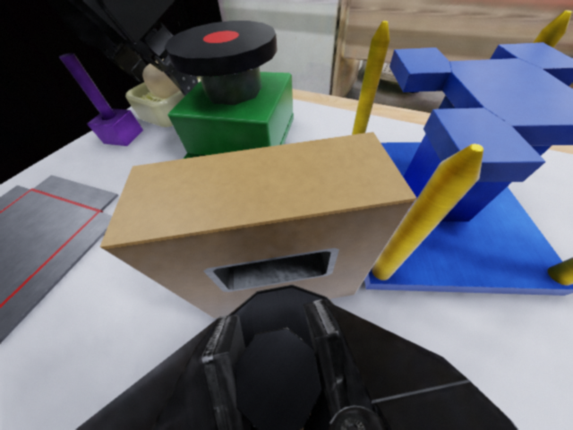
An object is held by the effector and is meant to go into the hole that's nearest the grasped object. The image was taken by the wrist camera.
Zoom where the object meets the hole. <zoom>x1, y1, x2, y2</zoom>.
<zoom>150, 170, 410, 430</zoom>
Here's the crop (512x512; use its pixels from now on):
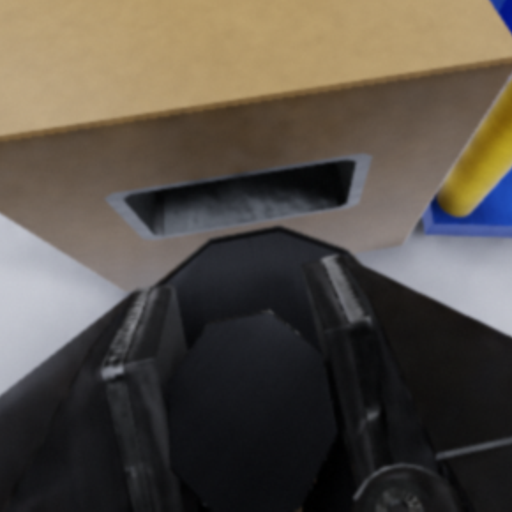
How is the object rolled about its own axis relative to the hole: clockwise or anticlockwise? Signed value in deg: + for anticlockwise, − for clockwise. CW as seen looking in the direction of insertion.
1
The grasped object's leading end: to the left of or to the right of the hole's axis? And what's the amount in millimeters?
0 mm
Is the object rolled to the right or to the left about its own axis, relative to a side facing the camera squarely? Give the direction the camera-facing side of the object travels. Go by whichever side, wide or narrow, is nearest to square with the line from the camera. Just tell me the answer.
Left
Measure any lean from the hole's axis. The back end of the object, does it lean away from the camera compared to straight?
Yes
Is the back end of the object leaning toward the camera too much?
No
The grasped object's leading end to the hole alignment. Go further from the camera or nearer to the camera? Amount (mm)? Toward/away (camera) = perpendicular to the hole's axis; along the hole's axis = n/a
0 mm
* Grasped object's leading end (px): (250, 244)
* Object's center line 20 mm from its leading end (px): (264, 337)
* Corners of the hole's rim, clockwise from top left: (119, 196), (357, 157), (346, 206), (156, 237)
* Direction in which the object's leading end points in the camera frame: [-0.17, -0.83, 0.53]
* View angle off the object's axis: 77°
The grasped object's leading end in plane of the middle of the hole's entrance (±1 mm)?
No
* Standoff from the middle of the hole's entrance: 11 mm
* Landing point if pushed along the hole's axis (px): (245, 202)
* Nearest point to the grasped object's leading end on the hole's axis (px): (251, 244)
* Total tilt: 4°
